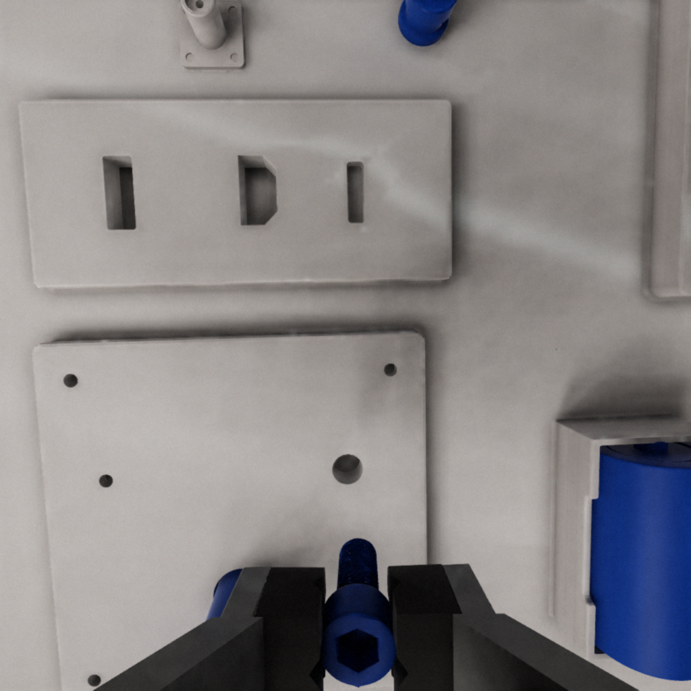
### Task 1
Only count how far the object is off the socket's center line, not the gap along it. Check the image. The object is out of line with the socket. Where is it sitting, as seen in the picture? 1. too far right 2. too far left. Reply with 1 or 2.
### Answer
2
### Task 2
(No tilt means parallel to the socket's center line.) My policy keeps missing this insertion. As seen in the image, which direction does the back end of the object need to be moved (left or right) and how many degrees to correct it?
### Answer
Right, 5 degrees
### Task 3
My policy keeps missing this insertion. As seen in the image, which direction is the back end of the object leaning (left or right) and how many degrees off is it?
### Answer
Left, 5 degrees
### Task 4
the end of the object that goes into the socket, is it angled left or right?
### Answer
right
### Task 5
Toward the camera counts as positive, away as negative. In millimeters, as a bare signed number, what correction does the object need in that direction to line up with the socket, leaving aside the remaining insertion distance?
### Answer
6.3
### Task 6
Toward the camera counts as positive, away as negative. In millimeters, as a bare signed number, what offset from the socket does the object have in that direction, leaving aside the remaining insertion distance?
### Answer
-6.3
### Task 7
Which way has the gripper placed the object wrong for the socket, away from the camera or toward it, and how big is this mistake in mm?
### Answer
Away from the camera, 6.3 mm.
